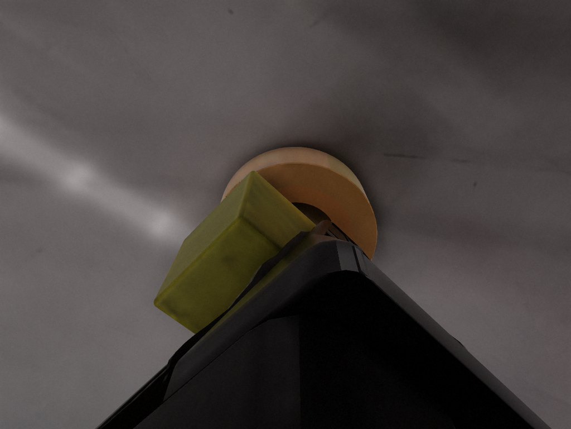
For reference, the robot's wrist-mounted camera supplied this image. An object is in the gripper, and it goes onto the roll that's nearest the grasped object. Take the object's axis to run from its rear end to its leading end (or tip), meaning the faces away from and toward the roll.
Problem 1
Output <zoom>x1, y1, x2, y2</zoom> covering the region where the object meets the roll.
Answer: <zoom>150, 120, 430, 400</zoom>
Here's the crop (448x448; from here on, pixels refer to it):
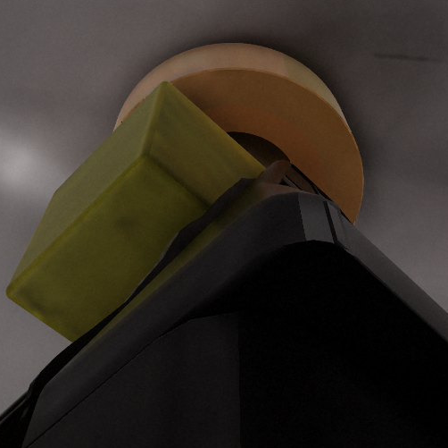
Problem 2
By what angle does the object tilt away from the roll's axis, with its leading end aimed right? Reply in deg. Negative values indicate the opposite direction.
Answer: 1
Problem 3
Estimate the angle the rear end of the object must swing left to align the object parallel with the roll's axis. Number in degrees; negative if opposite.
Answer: -1
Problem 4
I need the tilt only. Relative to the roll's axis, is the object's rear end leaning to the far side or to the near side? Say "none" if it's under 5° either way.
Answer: none
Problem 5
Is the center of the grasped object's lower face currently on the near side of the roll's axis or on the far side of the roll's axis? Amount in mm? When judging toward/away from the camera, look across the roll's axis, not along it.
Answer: far side, 2.8 mm
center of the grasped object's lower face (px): x=229, y=238
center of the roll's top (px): x=232, y=193
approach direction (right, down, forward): [0.00, -0.44, 0.90]
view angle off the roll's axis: 30°
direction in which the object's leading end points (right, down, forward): [0.01, -0.42, 0.91]
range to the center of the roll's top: 12.6 cm
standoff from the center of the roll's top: 11.5 mm
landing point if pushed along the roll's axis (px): x=228, y=206
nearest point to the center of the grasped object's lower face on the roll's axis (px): x=233, y=225
